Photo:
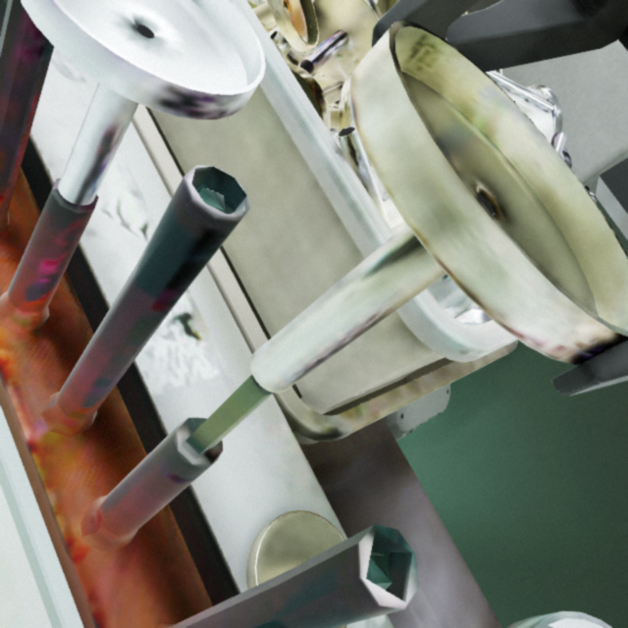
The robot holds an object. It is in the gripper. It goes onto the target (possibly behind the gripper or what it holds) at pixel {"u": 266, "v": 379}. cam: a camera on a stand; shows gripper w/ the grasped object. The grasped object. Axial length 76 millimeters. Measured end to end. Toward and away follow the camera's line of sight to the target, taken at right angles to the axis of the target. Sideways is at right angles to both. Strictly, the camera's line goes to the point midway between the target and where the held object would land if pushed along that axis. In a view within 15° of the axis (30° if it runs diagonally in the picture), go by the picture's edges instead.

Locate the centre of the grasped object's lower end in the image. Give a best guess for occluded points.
[270, 370]

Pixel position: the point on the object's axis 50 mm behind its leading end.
[415, 257]

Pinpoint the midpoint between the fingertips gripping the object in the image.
[461, 206]

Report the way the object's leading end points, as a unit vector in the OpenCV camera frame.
[-0.62, 0.51, 0.60]

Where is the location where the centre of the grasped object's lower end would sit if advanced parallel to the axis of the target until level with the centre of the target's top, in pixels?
[258, 381]

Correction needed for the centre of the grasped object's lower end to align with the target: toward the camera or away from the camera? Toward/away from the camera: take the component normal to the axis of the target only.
Away

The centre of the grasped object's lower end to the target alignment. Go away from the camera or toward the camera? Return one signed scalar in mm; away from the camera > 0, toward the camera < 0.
2.5

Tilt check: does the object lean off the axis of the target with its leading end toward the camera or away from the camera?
Toward

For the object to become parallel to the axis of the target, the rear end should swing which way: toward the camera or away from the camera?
Toward
